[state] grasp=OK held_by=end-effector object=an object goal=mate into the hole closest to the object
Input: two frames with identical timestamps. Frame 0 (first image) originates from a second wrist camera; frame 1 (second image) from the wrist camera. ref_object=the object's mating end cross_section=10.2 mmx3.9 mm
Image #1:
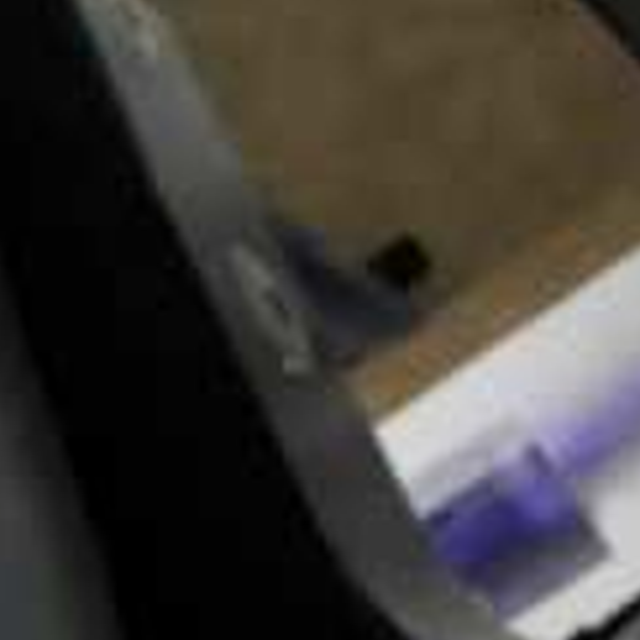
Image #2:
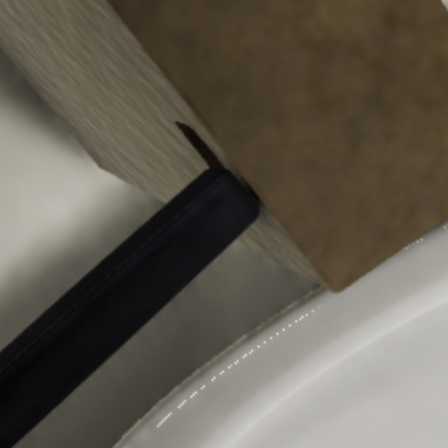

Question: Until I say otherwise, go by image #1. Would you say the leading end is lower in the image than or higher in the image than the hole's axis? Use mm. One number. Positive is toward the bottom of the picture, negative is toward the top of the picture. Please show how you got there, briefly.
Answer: Leading end at (387,331), hole at (381,279)
Gap along the axis ≈ 0.4 mm
Pushed straight in, it lands at (388,332)
Its miss has a component of 53.8 px toward the bottom of the picture
Scale that way ≈ 8.84 px/mm
Offset = 53.8 / 8.84 = 6.1 mm
=> 6.1
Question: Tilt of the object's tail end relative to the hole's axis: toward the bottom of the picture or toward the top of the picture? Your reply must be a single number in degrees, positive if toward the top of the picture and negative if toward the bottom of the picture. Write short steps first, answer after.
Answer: Leading end at (387,331)
20 mm back along its center line: (328,304)
If it were straight, that would be at (341,288)
The difference has a component of 14.6 px toward the bottom of the picture
At about 9.92 px/mm, that's 14.6 / 9.92 = 1.5 mm
Its tail end leans asin(1.5 / 20) = 4° that way, so its leading end points toward the top of the picture
=> -4
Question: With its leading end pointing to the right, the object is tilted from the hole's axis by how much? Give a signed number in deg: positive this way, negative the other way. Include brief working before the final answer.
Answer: Leading end at (387,331)
20 mm back along its center line: (328,304)
If it were straight, that would be at (341,288)
The difference has a component of 14.7 px to the left
At about 9.82 px/mm, that's 14.7 / 9.82 = 1.5 mm
Its tail end leans asin(1.5 / 20) = 4° that way, so its leading end points to the right
=> 4
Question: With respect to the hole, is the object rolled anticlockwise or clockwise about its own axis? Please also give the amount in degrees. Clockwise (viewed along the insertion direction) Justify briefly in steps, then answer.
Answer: Across its leading end, its midline runs from (381,316) to (393,348)
Matched to the hole, that would run from (378,318) to (397,346)
So it's rolled about 15° clockwise
=> 15° clockwise
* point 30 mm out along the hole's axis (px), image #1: (308,201)
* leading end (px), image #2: (242,185)
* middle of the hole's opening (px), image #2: (209,158)
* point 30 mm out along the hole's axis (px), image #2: (9,313)
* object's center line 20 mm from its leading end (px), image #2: (111,306)
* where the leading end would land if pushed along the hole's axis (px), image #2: (245,183)
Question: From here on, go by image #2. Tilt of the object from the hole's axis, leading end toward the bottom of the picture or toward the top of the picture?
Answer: up
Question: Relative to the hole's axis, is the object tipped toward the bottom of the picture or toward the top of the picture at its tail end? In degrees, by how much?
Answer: 6° down
